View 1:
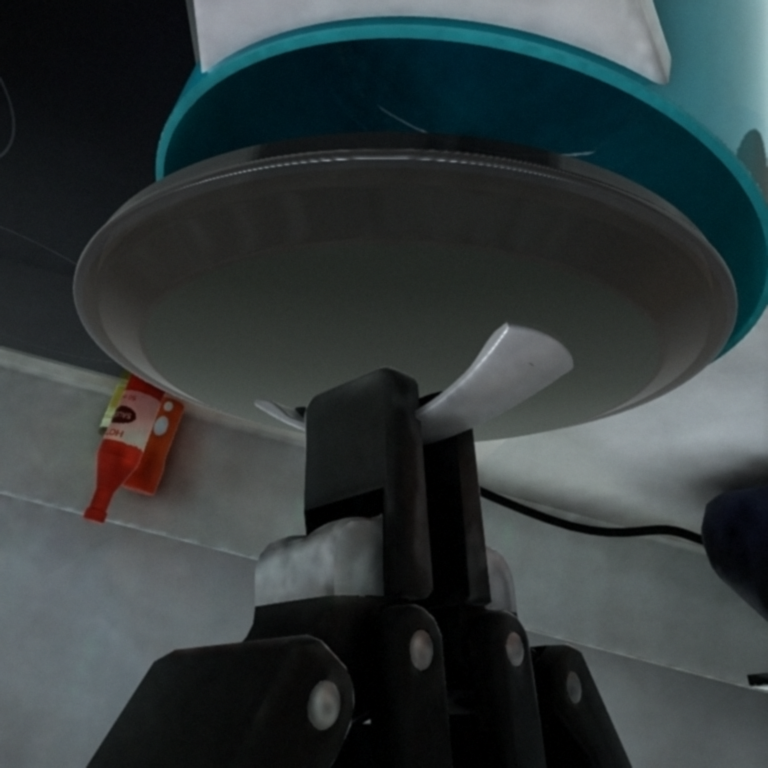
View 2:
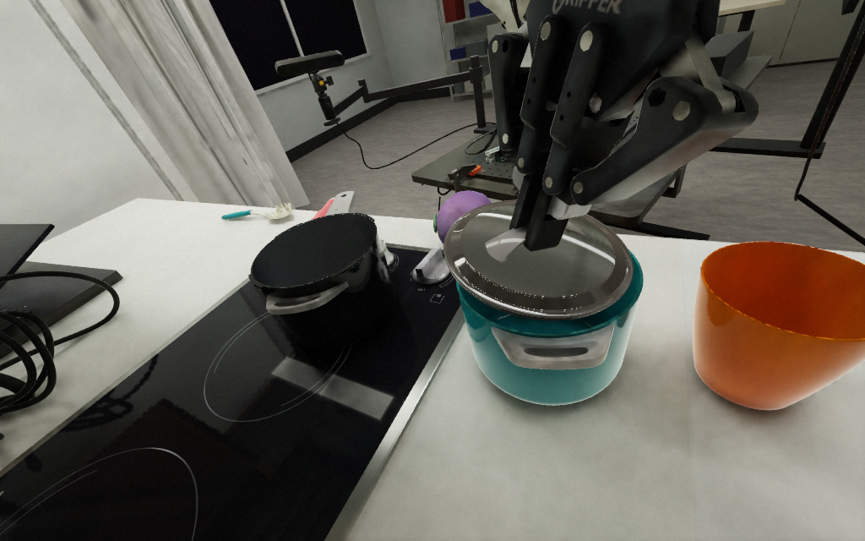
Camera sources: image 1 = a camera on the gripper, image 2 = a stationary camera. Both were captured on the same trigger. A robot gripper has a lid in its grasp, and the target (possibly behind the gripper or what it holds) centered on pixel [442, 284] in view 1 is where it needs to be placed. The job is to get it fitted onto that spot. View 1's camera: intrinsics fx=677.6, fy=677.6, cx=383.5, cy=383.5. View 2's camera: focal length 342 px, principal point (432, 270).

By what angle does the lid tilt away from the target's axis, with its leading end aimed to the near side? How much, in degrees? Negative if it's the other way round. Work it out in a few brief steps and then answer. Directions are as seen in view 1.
If it were straight, the lid would be seen about 64° from end-on
It's seen about 65° from end-on
Its back end leans 65 - 64 = 1° to the far side, so its leading end points to the near side
Answer: +1

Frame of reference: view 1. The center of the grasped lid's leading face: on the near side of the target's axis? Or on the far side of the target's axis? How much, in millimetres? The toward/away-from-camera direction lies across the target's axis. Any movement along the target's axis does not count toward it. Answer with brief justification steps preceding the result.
View 1: leading end at (400, 335), target at (442, 284)
View 2: leading end at (532, 252), target at (542, 268)
Let g be the gap along the axis, d the offset away from view 1's camera, and s the offset to the right in view 1
s ≈ -5.6 mm
In view 1 it looks 11.0 mm out along the axis: 0.86 g + 0.52 d + 0.01 s = 11.0
In view 2 it looks 9.9 mm out along the axis: 0.78 g - 0.61 d - 0.1 s = 9.9
Solving: g = 12.5 mm, d = 0.6 mm
Answer: far side, 0.6 mm

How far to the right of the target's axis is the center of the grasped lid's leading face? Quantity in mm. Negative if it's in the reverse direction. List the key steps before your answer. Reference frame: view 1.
Leading end at (400, 335), target at (442, 284)
Gap along the axis ≈ 12.5 mm
Pushed straight on, it lands at (414, 279)
Its miss has a component of 28.7 px left
Scale that way ≈ 5.12 px/mm
Offset = 28.7 / 5.12 = 5.6 mm
Answer: -5.6

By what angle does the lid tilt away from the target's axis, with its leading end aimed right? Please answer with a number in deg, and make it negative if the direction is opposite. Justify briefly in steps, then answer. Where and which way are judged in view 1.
Leading end at (400, 335)
10 mm back along its center line: (398, 384)
If it were straight, that would be at (388, 382)
The difference has a component of 10.5 px right
At about 5.44 px/mm, that's 10.5 / 5.44 = 1.9 mm
Its back end leans asin(1.9 / 10) = 11° that way, so its leading end points left
Answer: -11
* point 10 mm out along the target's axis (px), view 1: (432, 329)
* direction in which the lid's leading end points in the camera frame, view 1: [0.04, -0.93, 0.35]
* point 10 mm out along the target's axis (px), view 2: (542, 256)
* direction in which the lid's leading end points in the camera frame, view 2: [0.03, 0.74, 0.67]
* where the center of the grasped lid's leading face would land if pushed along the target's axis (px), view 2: (533, 268)

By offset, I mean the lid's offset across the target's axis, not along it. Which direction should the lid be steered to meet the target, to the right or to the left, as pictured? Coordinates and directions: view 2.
It should be steered to the right.
